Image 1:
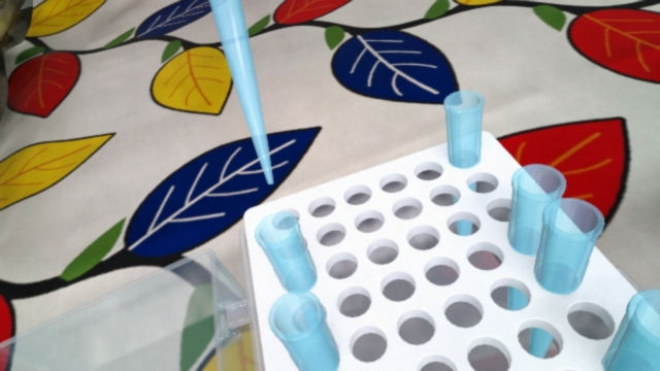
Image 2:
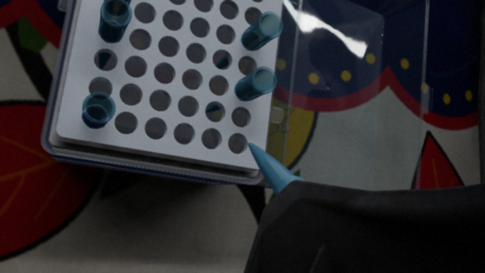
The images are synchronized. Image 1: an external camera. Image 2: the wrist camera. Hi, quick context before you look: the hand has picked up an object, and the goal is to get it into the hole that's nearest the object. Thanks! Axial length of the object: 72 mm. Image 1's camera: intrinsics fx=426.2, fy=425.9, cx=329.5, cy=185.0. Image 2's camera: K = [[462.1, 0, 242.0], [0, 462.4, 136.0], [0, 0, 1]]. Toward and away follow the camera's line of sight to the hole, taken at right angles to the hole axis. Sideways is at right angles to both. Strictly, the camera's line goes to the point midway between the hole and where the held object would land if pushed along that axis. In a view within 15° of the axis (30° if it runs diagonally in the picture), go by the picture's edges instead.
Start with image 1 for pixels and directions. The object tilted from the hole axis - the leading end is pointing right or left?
Left
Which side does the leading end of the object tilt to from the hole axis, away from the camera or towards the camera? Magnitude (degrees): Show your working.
If it were straight, the object would be seen about 49° from end-on
It's seen about 70° from end-on
Its rear end leans 70 - 49 = 21° away from the camera, so its leading end points towards the camera
Answer: Towards, 21 deg
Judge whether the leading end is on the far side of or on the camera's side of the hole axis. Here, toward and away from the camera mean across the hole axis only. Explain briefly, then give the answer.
Image 1: leading end at (270, 183), hole at (285, 218)
Image 2: leading end at (249, 144), hole at (238, 143)
Let g be the gap along the axis, d the offset away from image 1's camera, and s the offset to the right in image 1
s ≈ 0.1 mm
In image 1 it looks 9.9 mm out along the axis: 0.7 g + 0.72 d = 9.9
In image 2 it looks 1.5 mm across the axis (down is positive): 0.94 d - 0.33 s = 1.5
Solving: g = 12.5 mm, d = 1.6 mm
Answer: Far side
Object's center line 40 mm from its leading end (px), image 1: (230, 21)
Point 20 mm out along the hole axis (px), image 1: (263, 166)
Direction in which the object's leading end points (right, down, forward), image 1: [0.17, 0.91, 0.38]
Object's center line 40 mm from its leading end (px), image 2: (279, 177)
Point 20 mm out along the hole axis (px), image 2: (258, 137)
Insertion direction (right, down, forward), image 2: [-0.36, 0.13, 0.93]
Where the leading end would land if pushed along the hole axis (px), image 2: (237, 147)
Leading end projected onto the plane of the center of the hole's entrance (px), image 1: (284, 214)
